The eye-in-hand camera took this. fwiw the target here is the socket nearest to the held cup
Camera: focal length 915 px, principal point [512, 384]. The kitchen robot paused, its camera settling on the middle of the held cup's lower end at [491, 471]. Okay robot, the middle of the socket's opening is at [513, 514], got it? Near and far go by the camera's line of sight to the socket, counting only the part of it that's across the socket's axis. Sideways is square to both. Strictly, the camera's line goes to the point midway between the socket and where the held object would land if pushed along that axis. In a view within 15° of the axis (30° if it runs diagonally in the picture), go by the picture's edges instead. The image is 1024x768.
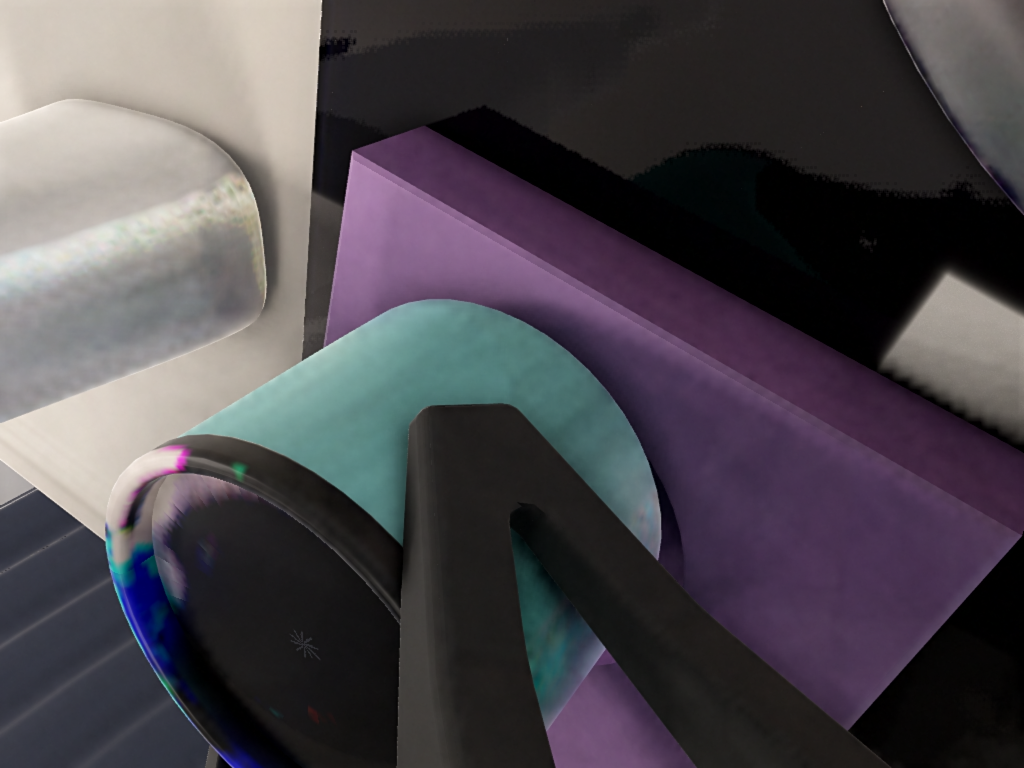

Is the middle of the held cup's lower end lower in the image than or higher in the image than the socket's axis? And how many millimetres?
8.0 mm higher

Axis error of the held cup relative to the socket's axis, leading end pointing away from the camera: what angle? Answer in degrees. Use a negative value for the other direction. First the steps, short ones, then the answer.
If it were straight, the held cup would be seen about 48° from end-on
It's seen about 47° from end-on
Its rear end leans 48 - 47 = 1° closer to the camera, so its leading end points farther from the camera
Answer: 1

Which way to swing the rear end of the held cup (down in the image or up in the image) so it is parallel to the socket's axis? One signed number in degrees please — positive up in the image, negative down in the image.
1

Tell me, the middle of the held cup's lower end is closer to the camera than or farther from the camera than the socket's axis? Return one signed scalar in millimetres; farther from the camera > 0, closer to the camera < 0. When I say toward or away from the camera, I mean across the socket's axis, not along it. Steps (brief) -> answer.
Leading end at [491, 471], socket at [513, 514]
Gap along the axis ≈ 6.1 mm
Pushed straight in, it lands at [511, 453]
Its miss has a component of 39.1 px closer to the camera
Scale that way ≈ 3.91 px/mm
Offset = 39.1 / 3.91 = 10.0 mm
Answer: -10.0

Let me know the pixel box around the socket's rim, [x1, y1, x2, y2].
[372, 346, 683, 665]

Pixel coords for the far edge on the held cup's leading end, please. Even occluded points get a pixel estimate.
[410, 548]

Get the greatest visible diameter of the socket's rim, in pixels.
370

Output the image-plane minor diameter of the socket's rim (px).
247

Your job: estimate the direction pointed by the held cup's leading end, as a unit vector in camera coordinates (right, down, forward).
[0.52, -0.43, 0.73]

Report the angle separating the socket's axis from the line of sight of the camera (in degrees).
49
